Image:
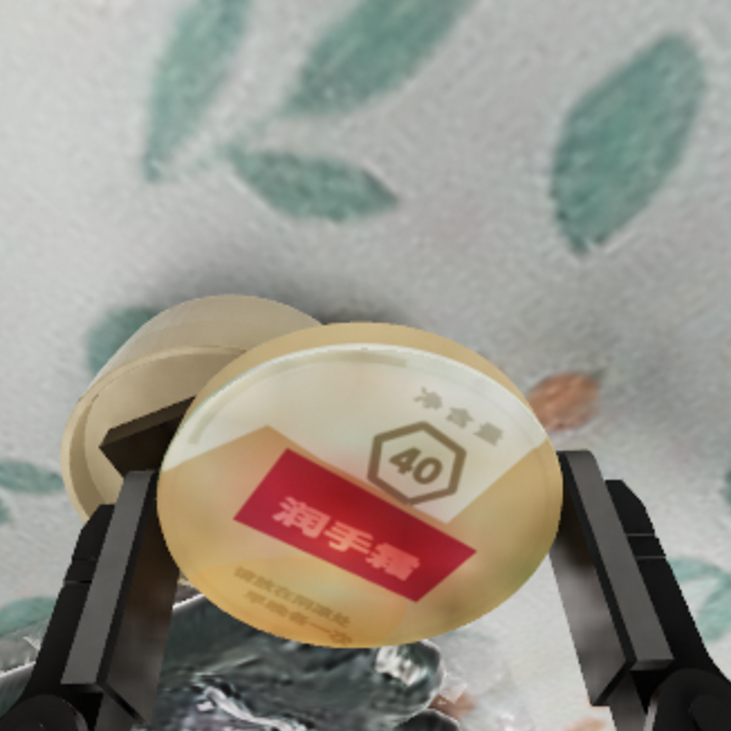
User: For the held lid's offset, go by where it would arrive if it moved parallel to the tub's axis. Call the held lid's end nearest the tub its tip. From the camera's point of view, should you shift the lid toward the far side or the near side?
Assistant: The far side
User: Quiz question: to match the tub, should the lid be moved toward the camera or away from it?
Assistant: Away from it
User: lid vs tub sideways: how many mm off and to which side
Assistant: 28.2 mm, right
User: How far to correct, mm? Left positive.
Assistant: 28.2 mm
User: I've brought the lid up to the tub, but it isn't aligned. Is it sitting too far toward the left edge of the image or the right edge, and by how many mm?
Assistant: The right edge, 28.2 mm
